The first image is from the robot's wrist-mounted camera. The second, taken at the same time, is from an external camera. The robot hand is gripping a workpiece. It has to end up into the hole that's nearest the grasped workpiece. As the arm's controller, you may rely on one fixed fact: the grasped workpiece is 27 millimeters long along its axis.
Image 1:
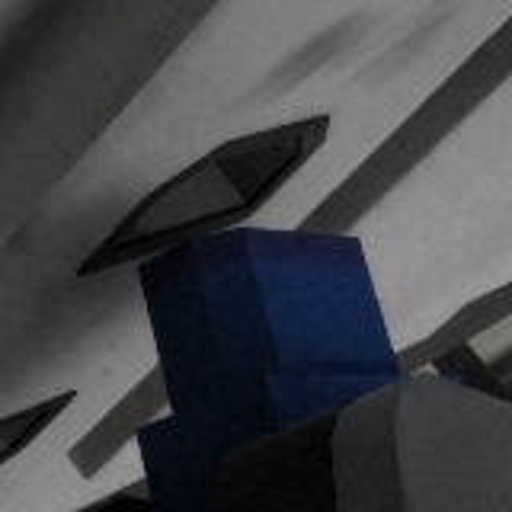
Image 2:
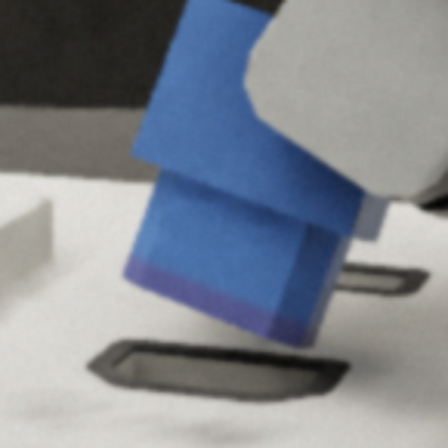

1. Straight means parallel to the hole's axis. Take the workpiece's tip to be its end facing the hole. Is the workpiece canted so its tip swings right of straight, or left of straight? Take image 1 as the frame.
Right
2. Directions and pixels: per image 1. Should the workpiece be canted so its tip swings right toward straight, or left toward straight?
Left
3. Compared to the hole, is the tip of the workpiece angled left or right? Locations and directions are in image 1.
Right.
